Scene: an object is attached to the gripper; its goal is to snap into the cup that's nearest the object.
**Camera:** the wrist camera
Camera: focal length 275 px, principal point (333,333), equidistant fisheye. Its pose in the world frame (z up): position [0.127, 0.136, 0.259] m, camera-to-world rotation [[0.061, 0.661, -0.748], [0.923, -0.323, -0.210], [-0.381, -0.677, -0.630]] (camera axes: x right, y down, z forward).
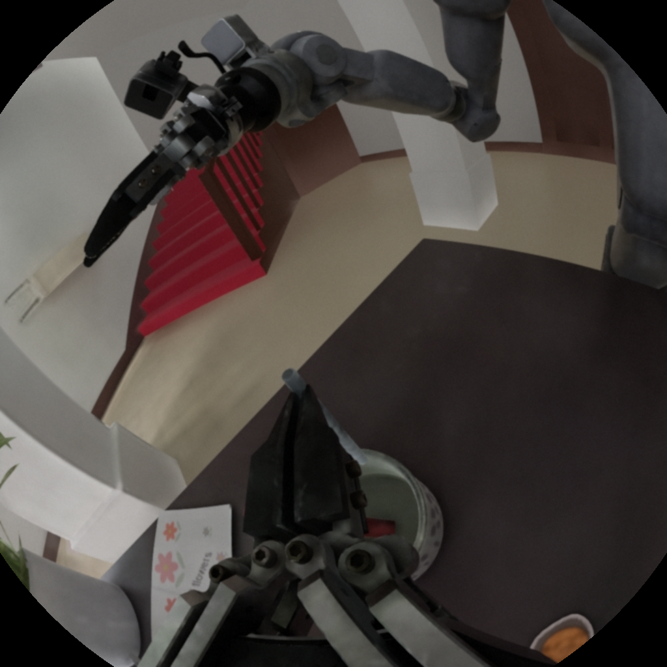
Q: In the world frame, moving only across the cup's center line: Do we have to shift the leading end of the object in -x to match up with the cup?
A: no
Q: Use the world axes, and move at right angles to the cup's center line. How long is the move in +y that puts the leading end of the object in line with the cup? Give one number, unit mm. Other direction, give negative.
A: -17.6
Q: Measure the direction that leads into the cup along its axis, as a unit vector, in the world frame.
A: [0.00, 0.00, -1.00]
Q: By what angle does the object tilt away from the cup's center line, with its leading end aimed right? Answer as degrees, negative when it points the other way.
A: 1
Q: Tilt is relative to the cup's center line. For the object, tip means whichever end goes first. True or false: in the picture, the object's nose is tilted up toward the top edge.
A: False
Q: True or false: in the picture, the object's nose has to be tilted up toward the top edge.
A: True
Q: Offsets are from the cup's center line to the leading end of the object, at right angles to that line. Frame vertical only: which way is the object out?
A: Toward the top
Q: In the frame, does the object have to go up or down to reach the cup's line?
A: It has to go down in the frame.
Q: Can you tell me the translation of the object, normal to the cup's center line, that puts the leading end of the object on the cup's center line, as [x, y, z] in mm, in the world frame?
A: [35.3, -17.6, 0.0]
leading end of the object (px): (363,460)
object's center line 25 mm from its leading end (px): (349,445)
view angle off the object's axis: 27°
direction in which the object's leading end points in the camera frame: [0.39, 0.69, 0.61]
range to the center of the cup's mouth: 17.5 cm
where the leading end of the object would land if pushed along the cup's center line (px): (365,462)
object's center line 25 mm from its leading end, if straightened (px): (350,446)
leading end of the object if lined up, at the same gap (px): (341,519)
